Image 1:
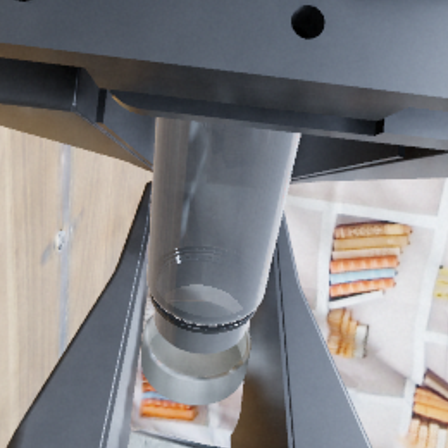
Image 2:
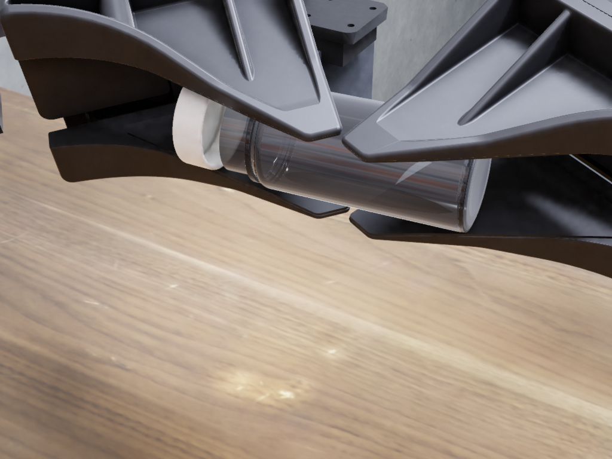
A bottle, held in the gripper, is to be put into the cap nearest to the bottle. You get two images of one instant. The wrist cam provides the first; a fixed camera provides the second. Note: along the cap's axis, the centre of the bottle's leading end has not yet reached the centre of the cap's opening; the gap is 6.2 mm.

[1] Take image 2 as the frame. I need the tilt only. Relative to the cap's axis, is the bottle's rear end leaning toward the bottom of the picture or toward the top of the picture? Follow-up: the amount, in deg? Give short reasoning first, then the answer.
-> Leading end at (238, 127)
50 mm back along its center line: (375, 156)
If it were straight, that would be at (372, 161)
The difference has a component of 5.4 px toward the top of the picture
At about 3.04 px/mm, that's 5.4 / 3.04 = 1.8 mm
Its rear end leans asin(1.8 / 50) = 2° that way, so its leading end points toward the bottom of the picture
Answer: 2° up
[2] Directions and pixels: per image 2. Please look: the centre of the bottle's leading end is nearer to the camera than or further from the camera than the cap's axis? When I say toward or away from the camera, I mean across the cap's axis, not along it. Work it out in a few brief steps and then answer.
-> Image 2: leading end at (238, 127), cap at (225, 120)
Image 1: leading end at (200, 316), cap at (197, 334)
Let g be the gap along the axis, d the offset away from image 2's camera, and s the offset downward in image 2
s ≈ 1.2 mm
In image 2 it looks 5.0 mm out along the axis: 0.9 g + 0.43 d = 5.0
In image 1 it looks 5.8 mm out along the axis: 0.72 g - 0.5 d + 0.47 s = 5.8
Solving: g = 6.3 mm, d = -1.5 mm
Answer: Nearer
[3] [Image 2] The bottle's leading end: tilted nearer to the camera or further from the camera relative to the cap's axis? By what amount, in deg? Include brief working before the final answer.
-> Leading end at (238, 127)
50 mm back along its center line: (375, 156)
If it were straight, that would be at (372, 161)
The difference has a component of 1.7 px further from the camera
At about 0.9 px/mm, that's 1.7 / 0.9 = 1.9 mm
Its rear end leans asin(1.9 / 50) = 2° that way, so its leading end points nearer to the camera
Answer: 2° nearer
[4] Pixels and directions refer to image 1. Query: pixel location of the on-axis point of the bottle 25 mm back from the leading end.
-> (209, 253)
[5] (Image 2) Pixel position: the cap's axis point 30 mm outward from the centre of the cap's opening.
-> (303, 140)
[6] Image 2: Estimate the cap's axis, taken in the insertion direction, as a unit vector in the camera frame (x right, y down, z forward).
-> [-0.90, -0.26, 0.34]
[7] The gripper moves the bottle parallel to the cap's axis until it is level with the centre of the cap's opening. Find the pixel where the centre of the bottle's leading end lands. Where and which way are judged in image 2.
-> (222, 123)
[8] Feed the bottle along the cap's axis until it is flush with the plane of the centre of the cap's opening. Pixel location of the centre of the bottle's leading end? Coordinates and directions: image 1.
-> (198, 330)
